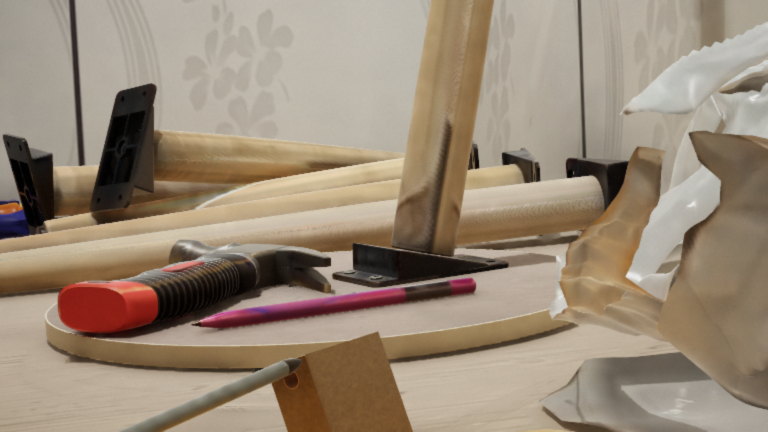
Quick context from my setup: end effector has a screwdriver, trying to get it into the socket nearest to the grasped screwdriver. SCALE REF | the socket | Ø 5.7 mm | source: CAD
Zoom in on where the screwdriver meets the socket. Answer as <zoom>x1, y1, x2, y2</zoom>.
<zoom>240, 300, 360, 420</zoom>
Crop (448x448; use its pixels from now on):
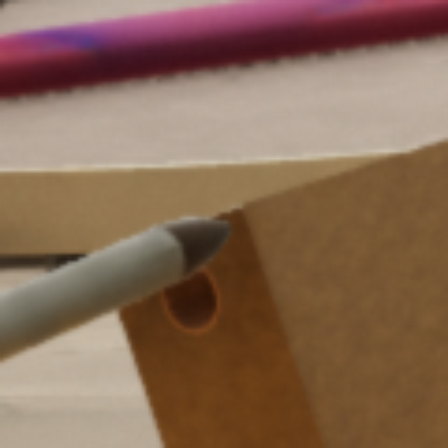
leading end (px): (226, 228)
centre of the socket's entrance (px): (190, 296)
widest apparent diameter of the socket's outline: 67 px
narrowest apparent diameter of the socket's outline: 50 px
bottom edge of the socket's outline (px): (200, 329)
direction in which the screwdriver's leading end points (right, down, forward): [0.50, -0.16, 0.85]
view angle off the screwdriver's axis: 37 degrees
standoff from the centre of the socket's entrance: 2.2 mm
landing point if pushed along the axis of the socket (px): (242, 223)
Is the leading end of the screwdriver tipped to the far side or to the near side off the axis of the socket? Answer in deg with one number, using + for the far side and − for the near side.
4
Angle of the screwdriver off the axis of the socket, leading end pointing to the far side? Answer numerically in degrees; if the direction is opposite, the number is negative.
4
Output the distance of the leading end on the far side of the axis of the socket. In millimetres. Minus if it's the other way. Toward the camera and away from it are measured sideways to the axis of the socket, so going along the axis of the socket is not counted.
-8.1
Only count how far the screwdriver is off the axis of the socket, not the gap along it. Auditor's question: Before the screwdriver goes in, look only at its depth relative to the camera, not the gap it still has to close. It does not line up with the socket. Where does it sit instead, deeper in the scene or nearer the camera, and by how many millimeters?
Nearer the camera, 8.1 mm
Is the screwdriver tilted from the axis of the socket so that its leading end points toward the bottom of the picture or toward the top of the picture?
up
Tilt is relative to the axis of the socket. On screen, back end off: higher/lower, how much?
Lower, 4°
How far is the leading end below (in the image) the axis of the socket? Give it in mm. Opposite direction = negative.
-4.5
